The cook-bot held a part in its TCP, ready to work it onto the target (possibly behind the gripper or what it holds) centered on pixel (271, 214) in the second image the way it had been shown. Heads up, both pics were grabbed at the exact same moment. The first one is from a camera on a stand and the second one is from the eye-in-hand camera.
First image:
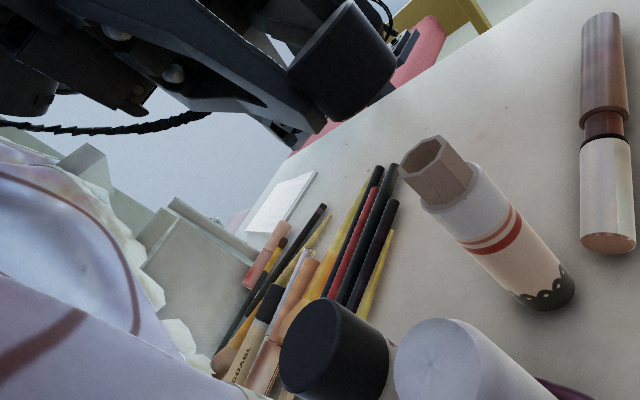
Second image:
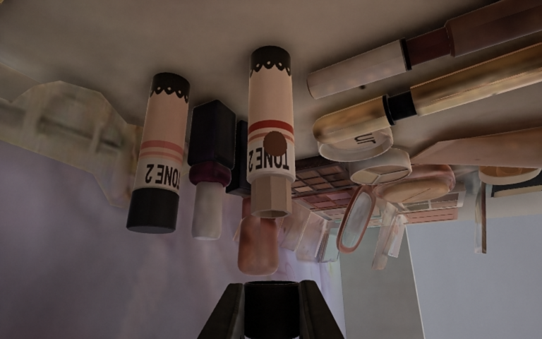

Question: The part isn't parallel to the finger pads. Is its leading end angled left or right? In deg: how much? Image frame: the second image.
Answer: 0°

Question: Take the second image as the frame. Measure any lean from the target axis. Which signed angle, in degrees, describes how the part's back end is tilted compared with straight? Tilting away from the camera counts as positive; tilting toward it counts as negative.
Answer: +5°

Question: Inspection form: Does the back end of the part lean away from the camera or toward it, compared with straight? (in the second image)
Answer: The back end leans 5° away from the camera.

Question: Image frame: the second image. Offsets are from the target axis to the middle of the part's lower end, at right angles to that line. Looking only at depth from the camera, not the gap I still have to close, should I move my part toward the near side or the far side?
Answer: Toward the near side.
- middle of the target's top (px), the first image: [420, 156]
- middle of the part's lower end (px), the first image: [363, 92]
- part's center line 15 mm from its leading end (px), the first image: [318, 40]
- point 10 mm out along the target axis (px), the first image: [397, 131]
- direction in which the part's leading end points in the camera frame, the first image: [0.70, 0.57, 0.42]
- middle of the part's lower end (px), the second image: [271, 282]
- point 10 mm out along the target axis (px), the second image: [271, 241]
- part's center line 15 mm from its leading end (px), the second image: [272, 330]
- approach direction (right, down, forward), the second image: [-0.01, -0.93, 0.36]
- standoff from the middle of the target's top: 24 mm
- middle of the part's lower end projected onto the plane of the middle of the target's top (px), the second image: [271, 215]
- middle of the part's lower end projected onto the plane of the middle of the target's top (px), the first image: [423, 156]

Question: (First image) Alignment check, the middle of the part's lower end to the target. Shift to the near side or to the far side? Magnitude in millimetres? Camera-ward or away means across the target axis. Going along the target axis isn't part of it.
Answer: far side, 1 mm

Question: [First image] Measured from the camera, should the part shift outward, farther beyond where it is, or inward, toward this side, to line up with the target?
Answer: Outward

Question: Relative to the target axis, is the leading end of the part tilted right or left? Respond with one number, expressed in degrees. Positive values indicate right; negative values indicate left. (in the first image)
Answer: -2

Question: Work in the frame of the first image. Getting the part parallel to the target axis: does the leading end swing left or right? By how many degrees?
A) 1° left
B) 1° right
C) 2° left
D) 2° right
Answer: D
